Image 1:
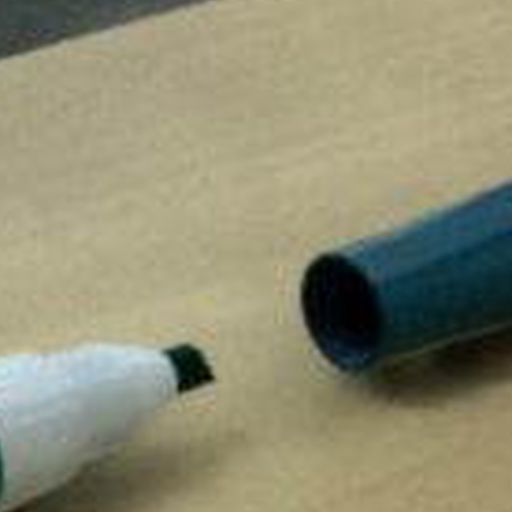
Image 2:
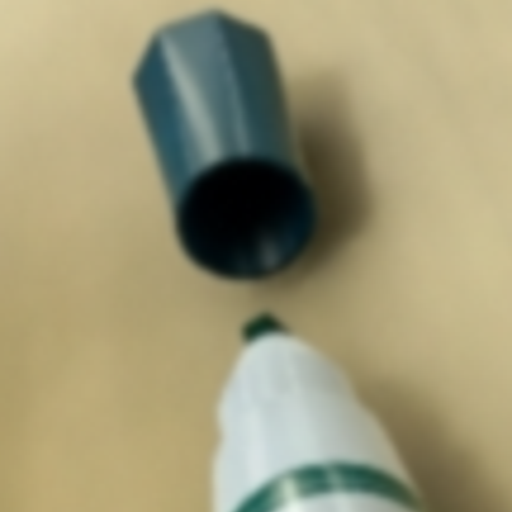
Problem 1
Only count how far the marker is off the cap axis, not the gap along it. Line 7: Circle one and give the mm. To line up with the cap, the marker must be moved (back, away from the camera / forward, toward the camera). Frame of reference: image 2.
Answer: Forward, toward the camera, 2 mm
